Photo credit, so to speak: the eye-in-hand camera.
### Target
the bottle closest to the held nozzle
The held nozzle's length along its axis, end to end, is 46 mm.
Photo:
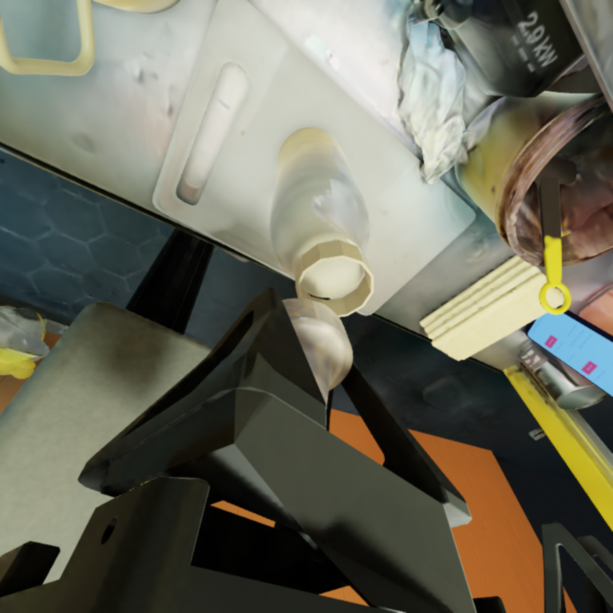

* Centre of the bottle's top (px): (335, 289)
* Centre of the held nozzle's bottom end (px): (297, 337)
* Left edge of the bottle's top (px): (296, 294)
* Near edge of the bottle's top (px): (333, 256)
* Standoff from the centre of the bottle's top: 22.2 mm
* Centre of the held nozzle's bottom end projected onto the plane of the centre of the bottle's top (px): (295, 305)

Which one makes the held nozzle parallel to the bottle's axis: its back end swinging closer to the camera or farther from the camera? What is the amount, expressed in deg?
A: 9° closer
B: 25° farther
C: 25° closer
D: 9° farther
D

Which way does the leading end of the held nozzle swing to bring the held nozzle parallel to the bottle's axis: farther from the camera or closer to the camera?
Closer

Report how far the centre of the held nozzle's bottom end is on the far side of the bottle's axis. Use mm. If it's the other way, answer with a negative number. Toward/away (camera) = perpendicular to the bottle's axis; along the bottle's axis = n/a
7.0

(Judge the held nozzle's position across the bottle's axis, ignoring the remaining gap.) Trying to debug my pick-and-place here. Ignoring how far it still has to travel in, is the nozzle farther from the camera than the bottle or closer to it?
Farther

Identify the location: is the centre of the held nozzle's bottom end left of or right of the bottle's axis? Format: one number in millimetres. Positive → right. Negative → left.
-20.6

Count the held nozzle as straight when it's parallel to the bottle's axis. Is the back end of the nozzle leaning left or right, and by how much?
Right, 3°
